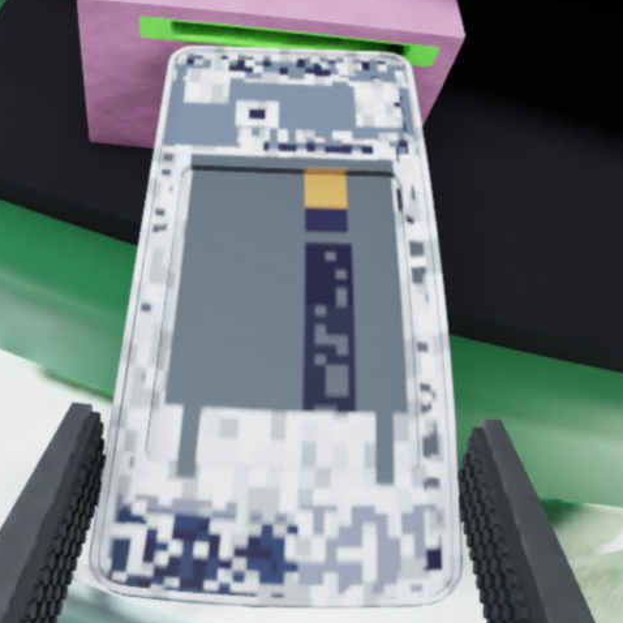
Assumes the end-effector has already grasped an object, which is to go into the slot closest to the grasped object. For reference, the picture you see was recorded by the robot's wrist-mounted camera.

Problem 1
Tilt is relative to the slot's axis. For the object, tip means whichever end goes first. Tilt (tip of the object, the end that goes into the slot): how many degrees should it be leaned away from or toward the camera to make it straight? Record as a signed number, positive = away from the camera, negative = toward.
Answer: -4°
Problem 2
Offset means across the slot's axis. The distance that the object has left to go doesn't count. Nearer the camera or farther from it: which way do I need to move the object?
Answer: Nearer the camera.
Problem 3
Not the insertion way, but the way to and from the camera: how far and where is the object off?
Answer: 3.9 mm too far from the camera
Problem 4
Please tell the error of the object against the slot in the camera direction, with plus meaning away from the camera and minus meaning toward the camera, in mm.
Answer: +3.9 mm
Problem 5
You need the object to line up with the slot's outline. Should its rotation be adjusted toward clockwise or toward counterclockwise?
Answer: It should be adjusted toward clockwise.
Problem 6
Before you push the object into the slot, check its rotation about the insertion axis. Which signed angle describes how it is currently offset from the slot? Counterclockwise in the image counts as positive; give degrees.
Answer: +6°
